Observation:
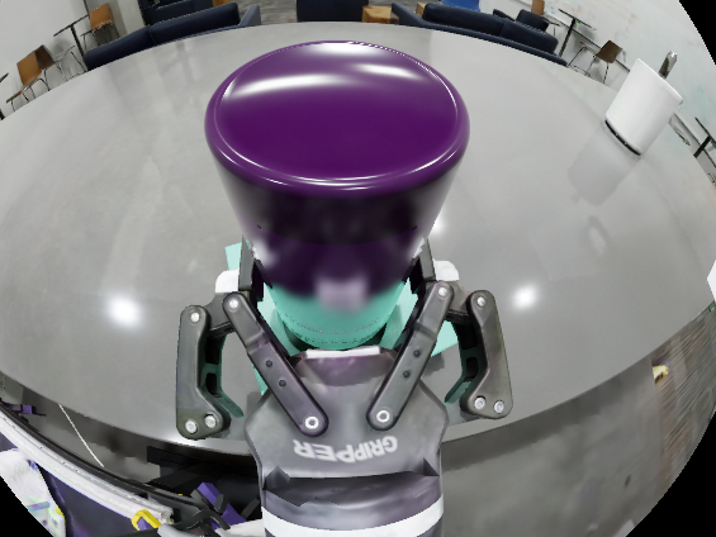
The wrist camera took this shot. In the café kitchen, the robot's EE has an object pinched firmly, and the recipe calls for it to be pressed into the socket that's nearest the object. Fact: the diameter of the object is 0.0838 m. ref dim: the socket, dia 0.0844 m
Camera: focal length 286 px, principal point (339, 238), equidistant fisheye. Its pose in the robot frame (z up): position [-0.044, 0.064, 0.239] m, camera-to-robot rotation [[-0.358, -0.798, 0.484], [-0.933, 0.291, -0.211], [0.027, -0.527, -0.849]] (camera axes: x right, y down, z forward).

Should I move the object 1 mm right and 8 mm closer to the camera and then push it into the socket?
Not yet. Swing the object's back end 3 degrees farther from the camera, pivoting on its bottom. Then make that move, and push it straight in.
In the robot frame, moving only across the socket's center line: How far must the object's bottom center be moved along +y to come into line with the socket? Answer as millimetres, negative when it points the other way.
2
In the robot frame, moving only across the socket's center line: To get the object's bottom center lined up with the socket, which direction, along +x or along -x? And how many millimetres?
-x, 8 mm
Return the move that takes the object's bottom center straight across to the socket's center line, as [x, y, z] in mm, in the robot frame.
[-7.6, 2.3, 0.0]
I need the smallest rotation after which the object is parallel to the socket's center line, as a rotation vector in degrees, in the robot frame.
[1, 3, 0]
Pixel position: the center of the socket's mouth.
(335, 304)
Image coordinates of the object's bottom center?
(334, 291)
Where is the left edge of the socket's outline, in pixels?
(277, 301)
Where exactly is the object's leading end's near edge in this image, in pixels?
(332, 349)
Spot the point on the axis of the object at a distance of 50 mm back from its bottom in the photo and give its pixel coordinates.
(335, 264)
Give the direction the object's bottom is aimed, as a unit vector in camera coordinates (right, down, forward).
[-0.02, 0.48, 0.88]
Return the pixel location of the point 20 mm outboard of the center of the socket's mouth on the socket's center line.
(335, 294)
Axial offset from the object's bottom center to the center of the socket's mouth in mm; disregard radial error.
Unclear from this far: roughly 0 to 14 mm. A closer look would settle it.
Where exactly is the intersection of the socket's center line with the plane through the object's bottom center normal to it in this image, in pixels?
(335, 302)
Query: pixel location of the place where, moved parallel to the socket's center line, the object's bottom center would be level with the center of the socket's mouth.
(334, 294)
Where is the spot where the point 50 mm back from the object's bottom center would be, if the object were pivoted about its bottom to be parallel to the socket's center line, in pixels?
(335, 259)
